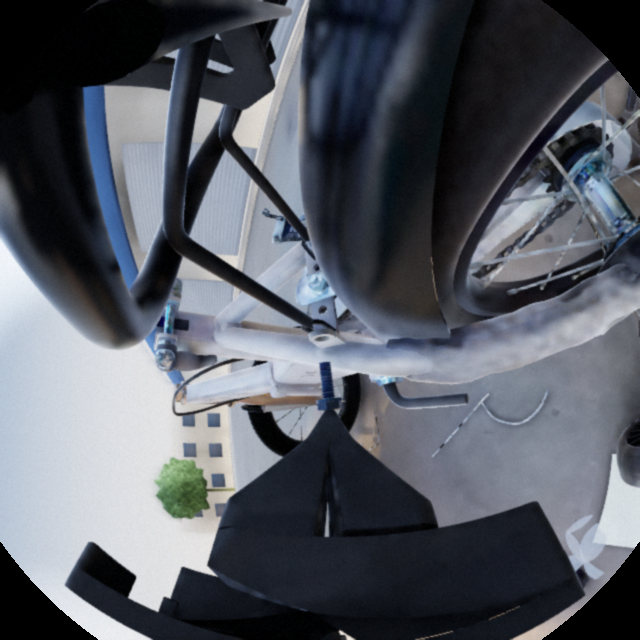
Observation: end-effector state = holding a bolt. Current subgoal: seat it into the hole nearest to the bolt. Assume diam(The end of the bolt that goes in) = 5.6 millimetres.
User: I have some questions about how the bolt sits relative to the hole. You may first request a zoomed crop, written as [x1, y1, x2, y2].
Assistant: [270, 300, 400, 430]
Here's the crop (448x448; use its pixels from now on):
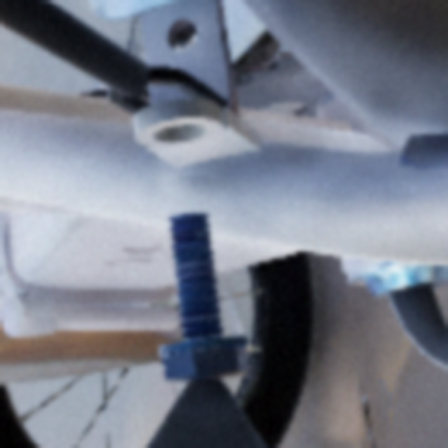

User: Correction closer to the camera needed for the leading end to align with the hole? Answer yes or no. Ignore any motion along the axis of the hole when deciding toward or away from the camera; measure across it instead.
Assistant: Yes

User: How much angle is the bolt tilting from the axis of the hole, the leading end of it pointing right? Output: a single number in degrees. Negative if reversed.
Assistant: -1
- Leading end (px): [188, 217]
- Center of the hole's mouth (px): [179, 133]
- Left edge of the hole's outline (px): [153, 136]
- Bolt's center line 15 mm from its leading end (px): [201, 327]
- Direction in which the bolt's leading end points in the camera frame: [-0.11, -0.92, 0.36]
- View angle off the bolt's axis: 78 deg
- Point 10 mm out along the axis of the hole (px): [187, 204]
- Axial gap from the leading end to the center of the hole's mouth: 11.0 mm
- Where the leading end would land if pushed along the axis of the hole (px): [180, 141]
